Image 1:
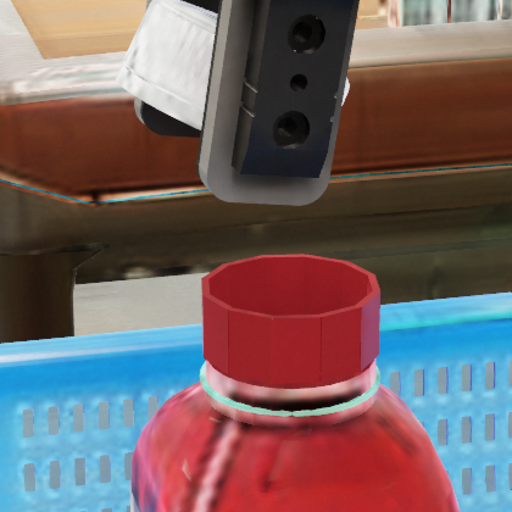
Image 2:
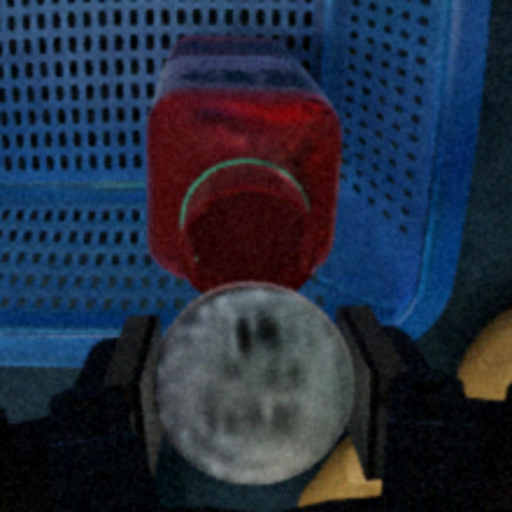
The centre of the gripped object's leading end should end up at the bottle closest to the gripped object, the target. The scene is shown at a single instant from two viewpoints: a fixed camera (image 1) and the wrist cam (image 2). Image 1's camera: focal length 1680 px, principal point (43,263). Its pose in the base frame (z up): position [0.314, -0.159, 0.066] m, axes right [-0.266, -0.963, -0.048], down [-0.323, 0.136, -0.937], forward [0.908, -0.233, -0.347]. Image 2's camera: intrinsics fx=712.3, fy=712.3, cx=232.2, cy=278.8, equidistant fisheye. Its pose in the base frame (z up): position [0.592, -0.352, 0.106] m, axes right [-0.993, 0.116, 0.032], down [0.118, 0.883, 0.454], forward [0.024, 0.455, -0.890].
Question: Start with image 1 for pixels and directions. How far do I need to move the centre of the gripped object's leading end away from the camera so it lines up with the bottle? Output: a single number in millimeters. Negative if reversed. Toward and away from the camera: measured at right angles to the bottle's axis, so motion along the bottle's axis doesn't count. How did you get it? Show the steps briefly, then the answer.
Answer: Image 1: leading end at (215,120), bottle at (289,284)
Image 2: leading end at (250,375), bottle at (249,250)
Let g be the gap along the axis, d the offset away from image 1's camera, and s the offset to the right in image 1
s ≈ -13.6 mm
In image 1 it looks 30.1 mm out along the axis: 0.93 g + 0.36 d + 0.01 s = 30.1
In image 2 it looks -2.9 mm across the axis (right is positive): -0.92 d + 0.38 s = -2.9
Solving: g = 33.5 mm, d = -2.5 mm
Answer: 2.5
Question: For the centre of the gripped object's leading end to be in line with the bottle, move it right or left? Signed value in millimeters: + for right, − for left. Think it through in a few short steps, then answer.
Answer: Leading end at (215,120), bottle at (289,284)
Gap along the axis ≈ 33.3 mm
Pushed straight on, it lands at (217,289)
Its miss has a component of 71.7 px left
Scale that way ≈ 5.27 px/mm
Offset = 71.7 / 5.27 = 13.6 mm
Answer: 13.6
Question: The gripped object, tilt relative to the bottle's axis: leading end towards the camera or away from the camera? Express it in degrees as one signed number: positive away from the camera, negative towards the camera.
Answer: -8
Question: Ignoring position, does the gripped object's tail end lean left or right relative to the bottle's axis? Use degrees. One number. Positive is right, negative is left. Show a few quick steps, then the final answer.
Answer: Leading end at (215,120)
10 mm back along its center line: (238,71)
If it were straight, that would be at (214,67)
The difference has a component of 23.0 px right
At about 5.52 px/mm, that's 23.0 / 5.52 = 4.2 mm
Its tail end leans asin(4.2 / 10) = 25° that way, so its leading end points left
Answer: 25
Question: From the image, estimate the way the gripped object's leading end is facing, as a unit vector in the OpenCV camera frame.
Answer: [-0.38, 0.89, 0.24]
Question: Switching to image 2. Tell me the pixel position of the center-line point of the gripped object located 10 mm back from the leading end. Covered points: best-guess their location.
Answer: (252,382)
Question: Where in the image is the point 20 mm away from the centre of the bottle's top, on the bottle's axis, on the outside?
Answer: (254,288)
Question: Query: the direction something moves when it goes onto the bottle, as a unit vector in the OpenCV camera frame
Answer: [-0.03, -0.45, 0.89]
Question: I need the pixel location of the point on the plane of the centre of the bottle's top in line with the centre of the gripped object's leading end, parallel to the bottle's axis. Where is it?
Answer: (243,300)
